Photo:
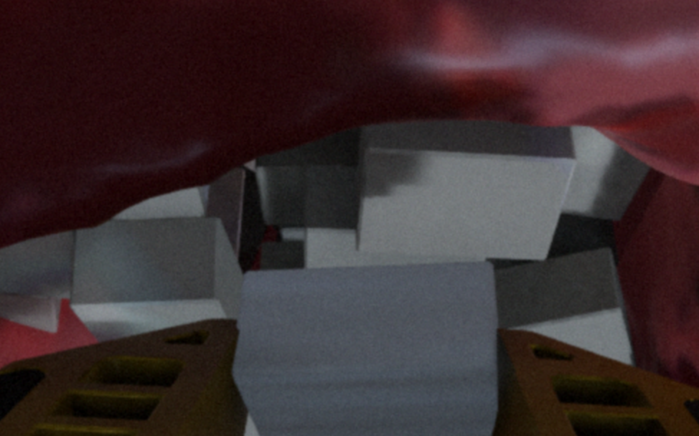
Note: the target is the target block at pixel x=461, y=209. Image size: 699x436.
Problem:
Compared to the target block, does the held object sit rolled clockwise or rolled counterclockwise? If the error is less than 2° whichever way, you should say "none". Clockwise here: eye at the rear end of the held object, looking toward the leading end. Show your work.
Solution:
Across its leading end, its midline runs from (263, 321) to (497, 313)
Matched to the target block, that would run from (260, 307) to (496, 327)
So it's rolled about 12° counterclockwise
=> counterclockwise
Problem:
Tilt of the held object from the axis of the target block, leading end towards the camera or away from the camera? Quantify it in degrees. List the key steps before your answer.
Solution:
If it were straight, the held object would be seen about 54° from end-on
It's seen about 56° from end-on
Its rear end leans 56 - 54 = 2° away from the camera, so its leading end points towards the camera
=> 2° towards
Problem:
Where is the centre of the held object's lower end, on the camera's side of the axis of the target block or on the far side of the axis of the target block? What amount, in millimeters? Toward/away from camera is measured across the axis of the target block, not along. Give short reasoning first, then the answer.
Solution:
Leading end at (379, 317), target block at (461, 209)
Gap along the axis ≈ 32.0 mm
Pushed straight on, it lands at (378, 162)
Its miss has a component of 50.8 px towards the camera
Scale that way ≈ 3.98 px/mm
Offset = 50.8 / 3.98 = 12.8 mm
=> 12.8 mm to the camera's side
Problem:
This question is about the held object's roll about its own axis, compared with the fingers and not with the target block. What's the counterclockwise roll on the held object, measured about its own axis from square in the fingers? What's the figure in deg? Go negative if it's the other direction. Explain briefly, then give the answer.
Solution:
Across its leading end, its midline runs from (263, 321) to (497, 313)
Square in the fingers, that would run from (261, 310) to (496, 324)
So it's rolled about 9° counterclockwise
=> 9
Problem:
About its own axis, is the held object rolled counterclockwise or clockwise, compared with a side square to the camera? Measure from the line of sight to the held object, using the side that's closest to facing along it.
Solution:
counterclockwise
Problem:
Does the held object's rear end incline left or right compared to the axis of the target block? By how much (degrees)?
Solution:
3° left
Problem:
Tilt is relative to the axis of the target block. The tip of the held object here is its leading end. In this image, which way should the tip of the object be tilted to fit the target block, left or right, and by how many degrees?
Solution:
Left, 3 degrees
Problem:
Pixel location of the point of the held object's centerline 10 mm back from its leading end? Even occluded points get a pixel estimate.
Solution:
(375, 374)
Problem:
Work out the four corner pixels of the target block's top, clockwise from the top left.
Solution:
(364, 149), (579, 160), (546, 263), (354, 254)
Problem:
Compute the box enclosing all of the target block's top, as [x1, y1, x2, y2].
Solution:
[354, 149, 579, 263]
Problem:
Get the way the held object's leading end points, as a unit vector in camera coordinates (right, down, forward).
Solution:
[0.04, -0.84, 0.55]
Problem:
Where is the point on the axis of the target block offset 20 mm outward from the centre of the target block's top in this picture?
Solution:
(467, 301)
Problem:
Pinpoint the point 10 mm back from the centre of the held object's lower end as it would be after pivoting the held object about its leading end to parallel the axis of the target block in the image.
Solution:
(379, 373)
